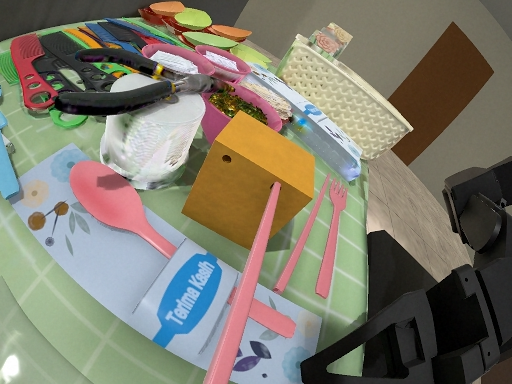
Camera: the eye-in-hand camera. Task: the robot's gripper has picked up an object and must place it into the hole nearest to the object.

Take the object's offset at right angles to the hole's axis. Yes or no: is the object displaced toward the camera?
Yes
